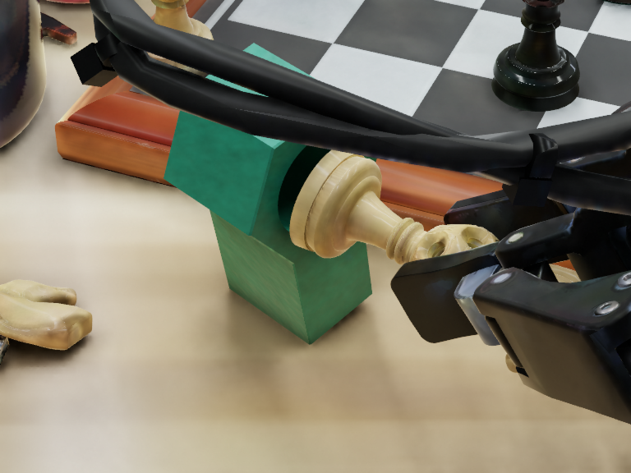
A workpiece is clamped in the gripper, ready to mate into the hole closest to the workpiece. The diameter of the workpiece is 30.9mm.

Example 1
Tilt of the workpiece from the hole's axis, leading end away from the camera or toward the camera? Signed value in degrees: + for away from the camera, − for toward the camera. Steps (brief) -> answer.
Leading end at [322, 195]
30 mm back along its center line: [414, 245]
If it were straight, that would be at [402, 245]
The difference has a component of 11.7 px away from the camera
At about 1.96 px/mm, that's 11.7 / 1.96 = 6.0 mm
Its rear end leans asin(6.0 / 30) = 12° that way, so its leading end points toward the camera
=> -12
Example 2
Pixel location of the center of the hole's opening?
[319, 182]
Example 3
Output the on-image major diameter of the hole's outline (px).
115 px
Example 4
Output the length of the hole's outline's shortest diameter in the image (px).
65 px
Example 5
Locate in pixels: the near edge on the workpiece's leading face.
[303, 183]
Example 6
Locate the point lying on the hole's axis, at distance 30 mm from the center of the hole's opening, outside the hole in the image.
[398, 232]
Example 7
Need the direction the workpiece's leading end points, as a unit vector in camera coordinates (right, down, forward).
[-0.81, -0.45, 0.38]
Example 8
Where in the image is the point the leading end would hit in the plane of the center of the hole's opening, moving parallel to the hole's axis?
[314, 190]
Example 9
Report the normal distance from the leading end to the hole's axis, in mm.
2.5 mm
